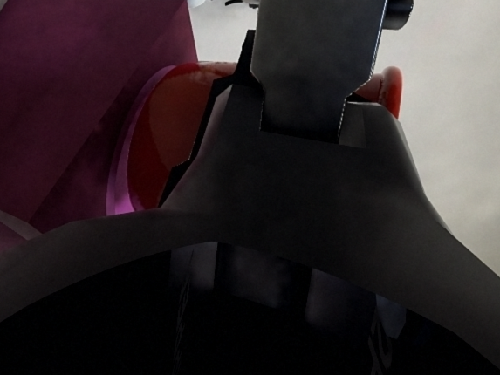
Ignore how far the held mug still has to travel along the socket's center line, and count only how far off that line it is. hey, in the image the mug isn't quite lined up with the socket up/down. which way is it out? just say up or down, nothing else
up

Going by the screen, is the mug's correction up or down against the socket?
The correction is down on the screen.

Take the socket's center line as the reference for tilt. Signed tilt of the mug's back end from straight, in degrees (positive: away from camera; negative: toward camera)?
-8°

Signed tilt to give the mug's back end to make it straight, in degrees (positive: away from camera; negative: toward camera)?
+8°

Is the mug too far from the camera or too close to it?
Too close to the camera, by 7 mm.

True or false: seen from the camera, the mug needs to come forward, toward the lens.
False

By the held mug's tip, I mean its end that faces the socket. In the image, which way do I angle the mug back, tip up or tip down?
Tip down
